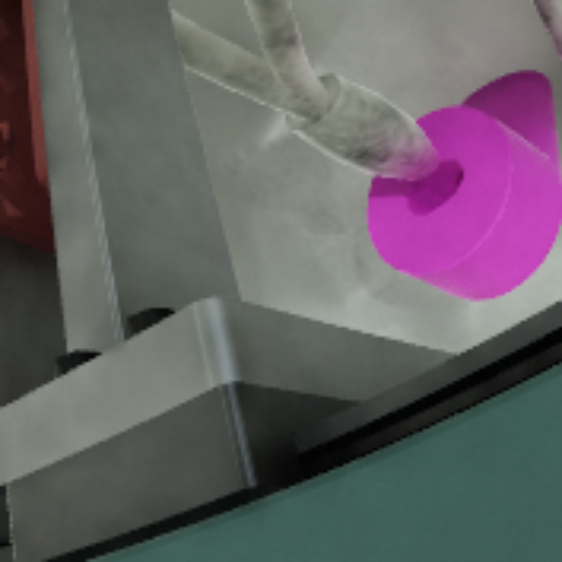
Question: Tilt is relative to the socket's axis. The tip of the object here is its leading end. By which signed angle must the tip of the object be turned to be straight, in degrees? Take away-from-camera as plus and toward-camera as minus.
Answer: -6°

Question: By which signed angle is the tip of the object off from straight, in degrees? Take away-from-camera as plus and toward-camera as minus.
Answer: +6°

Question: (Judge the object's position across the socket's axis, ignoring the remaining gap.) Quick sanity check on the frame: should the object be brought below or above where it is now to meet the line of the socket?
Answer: Below

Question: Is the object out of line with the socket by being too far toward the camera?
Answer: Yes

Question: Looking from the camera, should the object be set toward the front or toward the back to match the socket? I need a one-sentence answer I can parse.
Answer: It should be set toward the back.
